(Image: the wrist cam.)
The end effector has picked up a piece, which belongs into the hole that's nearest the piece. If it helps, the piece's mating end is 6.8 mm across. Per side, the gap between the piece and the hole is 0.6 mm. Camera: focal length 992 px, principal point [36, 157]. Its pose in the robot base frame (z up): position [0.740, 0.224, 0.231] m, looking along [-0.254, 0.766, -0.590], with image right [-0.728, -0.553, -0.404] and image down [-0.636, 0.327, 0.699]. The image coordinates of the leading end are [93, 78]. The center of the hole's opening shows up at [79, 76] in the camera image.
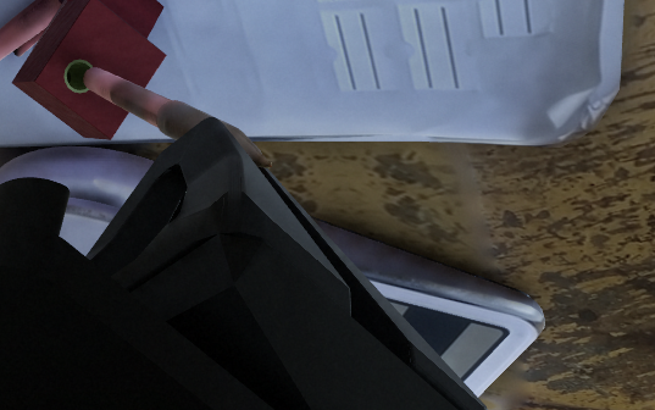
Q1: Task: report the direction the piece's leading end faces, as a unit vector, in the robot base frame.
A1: [0.02, 0.78, -0.63]
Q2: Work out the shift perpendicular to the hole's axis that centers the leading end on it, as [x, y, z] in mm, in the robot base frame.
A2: [2.8, 0.7, 1.4]
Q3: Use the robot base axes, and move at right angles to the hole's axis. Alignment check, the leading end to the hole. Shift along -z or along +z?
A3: +z
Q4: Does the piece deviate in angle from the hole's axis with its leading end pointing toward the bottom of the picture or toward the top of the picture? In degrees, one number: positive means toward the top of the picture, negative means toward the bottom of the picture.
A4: 8
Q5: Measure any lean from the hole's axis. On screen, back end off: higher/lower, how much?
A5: Lower, 8°
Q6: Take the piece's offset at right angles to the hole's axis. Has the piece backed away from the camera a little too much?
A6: Yes
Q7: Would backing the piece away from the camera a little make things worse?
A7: Yes
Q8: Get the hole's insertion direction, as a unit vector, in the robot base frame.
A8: [0.02, 0.88, -0.47]
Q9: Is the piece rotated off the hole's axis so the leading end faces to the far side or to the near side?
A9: far side
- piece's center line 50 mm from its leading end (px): [144, 103]
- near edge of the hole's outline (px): [66, 77]
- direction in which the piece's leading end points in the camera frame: [-0.19, -0.20, 0.96]
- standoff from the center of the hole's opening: 3 mm
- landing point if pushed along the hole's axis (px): [89, 78]
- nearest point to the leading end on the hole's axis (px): [83, 76]
